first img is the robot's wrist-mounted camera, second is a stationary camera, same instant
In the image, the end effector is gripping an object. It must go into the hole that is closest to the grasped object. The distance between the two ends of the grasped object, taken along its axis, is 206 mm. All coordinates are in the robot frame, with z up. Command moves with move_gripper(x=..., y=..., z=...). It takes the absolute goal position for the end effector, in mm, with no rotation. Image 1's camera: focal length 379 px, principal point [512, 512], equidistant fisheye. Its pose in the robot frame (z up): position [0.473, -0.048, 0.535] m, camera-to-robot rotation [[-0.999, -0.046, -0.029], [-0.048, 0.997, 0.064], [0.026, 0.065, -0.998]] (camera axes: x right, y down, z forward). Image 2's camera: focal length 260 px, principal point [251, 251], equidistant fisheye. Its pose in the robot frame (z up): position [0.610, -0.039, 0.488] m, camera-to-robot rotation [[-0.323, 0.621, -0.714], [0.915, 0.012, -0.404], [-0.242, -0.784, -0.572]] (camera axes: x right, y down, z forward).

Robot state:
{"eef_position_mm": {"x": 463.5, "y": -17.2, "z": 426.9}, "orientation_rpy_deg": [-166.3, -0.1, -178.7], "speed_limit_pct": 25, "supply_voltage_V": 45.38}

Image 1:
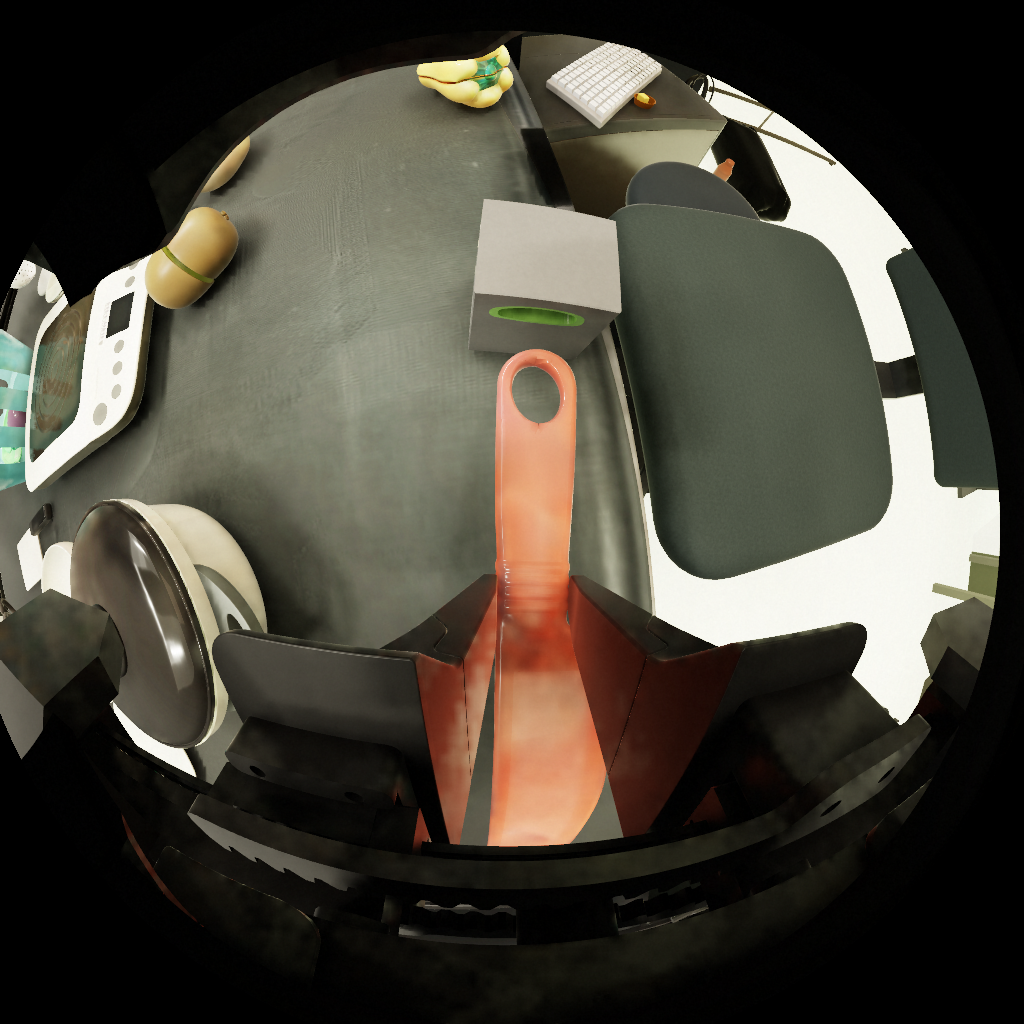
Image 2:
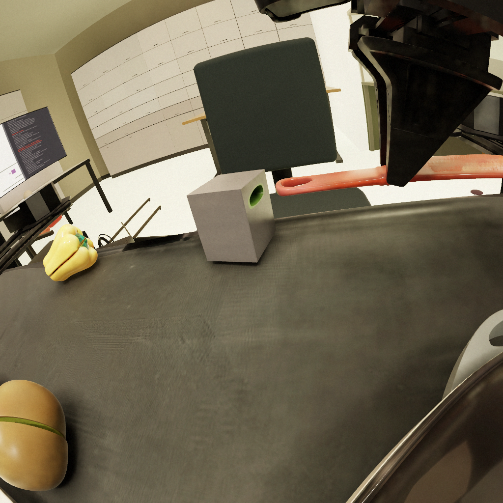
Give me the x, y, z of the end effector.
{"x": 463.5, "y": -17.2, "z": 426.9}
